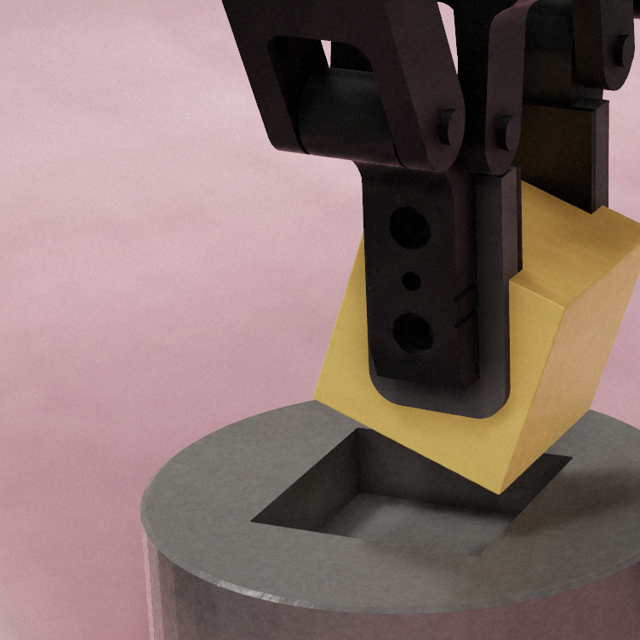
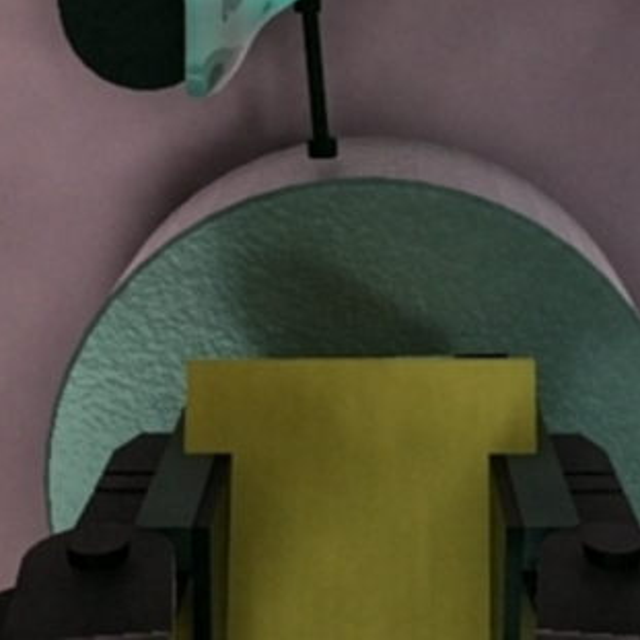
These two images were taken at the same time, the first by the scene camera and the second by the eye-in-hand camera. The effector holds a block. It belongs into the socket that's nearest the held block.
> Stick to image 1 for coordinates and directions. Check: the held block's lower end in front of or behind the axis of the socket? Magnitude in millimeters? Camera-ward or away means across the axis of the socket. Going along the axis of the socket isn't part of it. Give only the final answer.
In front, 2.9 mm
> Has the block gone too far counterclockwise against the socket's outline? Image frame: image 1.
No
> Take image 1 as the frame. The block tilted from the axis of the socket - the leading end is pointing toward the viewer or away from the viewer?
Away
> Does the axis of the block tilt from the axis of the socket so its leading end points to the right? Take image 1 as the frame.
No
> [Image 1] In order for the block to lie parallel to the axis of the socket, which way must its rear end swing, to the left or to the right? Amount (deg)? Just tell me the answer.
Left, 17.4°
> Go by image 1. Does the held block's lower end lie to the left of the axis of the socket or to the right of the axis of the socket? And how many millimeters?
Right, 6.5 mm
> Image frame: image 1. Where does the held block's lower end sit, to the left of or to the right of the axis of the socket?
Right
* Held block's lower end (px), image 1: (453, 404)
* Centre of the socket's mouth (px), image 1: (414, 488)
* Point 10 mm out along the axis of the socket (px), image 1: (412, 429)
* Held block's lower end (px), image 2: (362, 494)
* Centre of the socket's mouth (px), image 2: (367, 493)
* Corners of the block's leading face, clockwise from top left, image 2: (222, 359), (502, 358), (505, 633), (217, 636)
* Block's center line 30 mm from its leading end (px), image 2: (360, 525)
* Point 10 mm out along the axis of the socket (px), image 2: (365, 529)
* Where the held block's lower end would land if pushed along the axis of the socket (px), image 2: (365, 443)
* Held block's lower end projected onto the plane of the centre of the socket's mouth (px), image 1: (456, 494)
